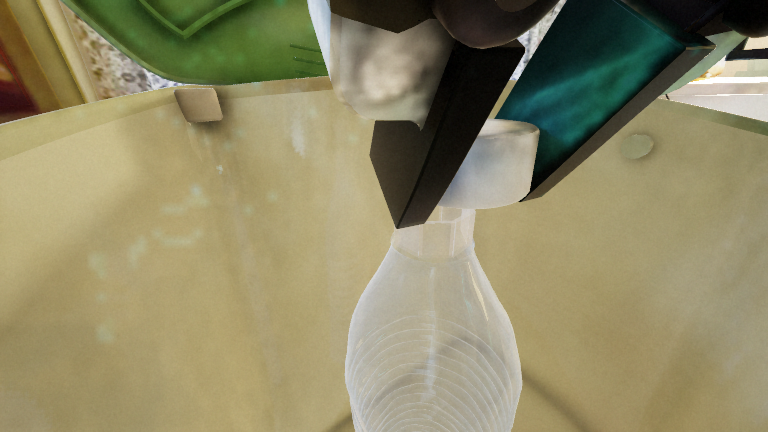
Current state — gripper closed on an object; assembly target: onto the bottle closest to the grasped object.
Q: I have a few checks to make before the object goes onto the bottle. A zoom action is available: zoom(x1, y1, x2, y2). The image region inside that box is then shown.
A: zoom(360, 70, 620, 330)
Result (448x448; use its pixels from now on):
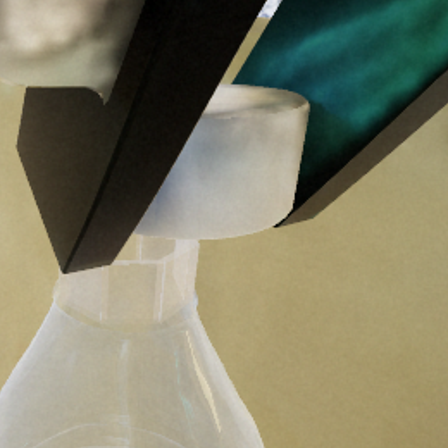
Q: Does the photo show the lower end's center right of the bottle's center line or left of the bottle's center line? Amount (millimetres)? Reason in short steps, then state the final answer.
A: Lower end at (176, 201), bottle at (125, 233)
Gap along the axis ≈ 8.4 mm
Pushed straight on, it lands at (170, 256)
Its miss has a component of 47.0 px right
Scale that way ≈ 6.64 px/mm
Offset = 47.0 / 6.64 = 7.1 mm
Final answer: right, 7.1 mm
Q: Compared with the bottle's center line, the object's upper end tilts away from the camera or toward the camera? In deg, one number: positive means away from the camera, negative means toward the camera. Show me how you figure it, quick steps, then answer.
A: If it were straight, the object would be seen about 70° from end-on
It's seen about 70° from end-on
Its upper end leans 70 - 70 = 0°
Final answer: 0
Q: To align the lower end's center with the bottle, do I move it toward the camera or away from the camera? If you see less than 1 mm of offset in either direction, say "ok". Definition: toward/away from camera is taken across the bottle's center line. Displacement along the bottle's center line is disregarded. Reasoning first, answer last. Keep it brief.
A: Lower end at (176, 201), bottle at (125, 233)
Gap along the axis ≈ 8.4 mm
Pushed straight on, it lands at (170, 256)
Its miss has a component of 19.7 px toward the camera
Scale that way ≈ 2.74 px/mm
Offset = 19.7 / 2.74 = 7.2 mm
Final answer: away
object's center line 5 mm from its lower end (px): (178, 166)
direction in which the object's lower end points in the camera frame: [0.05, 0.90, 0.43]
